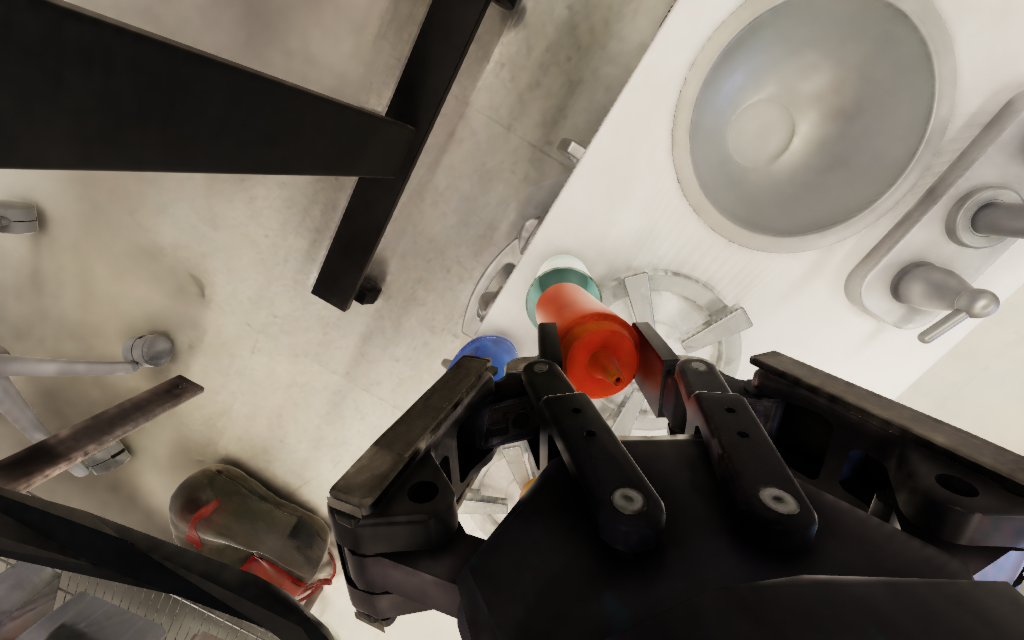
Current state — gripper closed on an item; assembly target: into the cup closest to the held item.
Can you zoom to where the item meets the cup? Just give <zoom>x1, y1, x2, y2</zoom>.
<zoom>440, 200, 700, 460</zoom>
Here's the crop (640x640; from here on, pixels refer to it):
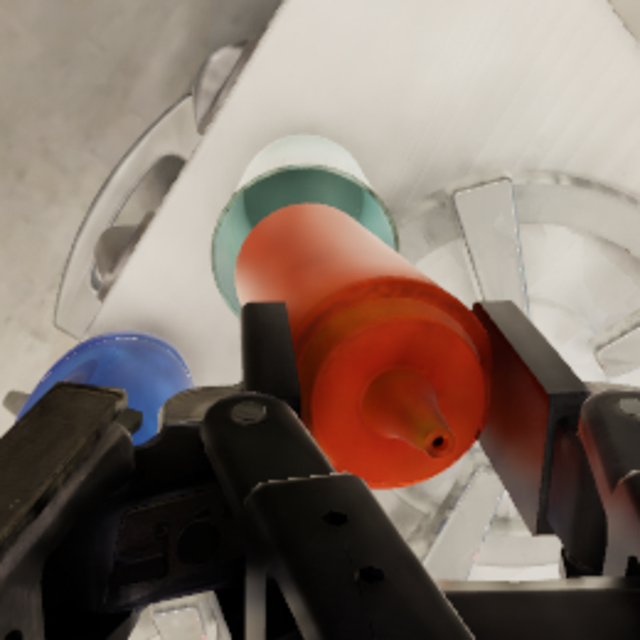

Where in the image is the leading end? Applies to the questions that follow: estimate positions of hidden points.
(305, 273)

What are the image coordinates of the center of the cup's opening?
(304, 257)

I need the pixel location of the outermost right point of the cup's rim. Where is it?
(396, 254)

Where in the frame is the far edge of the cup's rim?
(306, 341)

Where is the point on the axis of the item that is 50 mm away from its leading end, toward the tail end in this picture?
(346, 329)

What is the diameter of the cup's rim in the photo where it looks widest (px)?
181 px

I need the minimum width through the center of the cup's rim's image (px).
170 px

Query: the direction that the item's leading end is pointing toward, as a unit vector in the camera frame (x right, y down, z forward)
[-0.03, -0.23, 0.97]

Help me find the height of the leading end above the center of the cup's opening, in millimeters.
11.8 mm

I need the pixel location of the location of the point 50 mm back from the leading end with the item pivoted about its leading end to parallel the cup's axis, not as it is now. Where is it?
(307, 351)

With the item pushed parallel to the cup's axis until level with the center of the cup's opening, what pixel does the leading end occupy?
(305, 259)

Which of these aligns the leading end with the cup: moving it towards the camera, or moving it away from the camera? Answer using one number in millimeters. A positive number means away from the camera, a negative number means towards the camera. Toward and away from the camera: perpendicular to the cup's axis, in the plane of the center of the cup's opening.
-0.6

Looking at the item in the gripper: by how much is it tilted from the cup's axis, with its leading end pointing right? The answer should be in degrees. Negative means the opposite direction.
-8

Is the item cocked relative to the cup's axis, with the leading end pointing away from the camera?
Yes

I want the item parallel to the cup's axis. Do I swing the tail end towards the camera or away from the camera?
Away
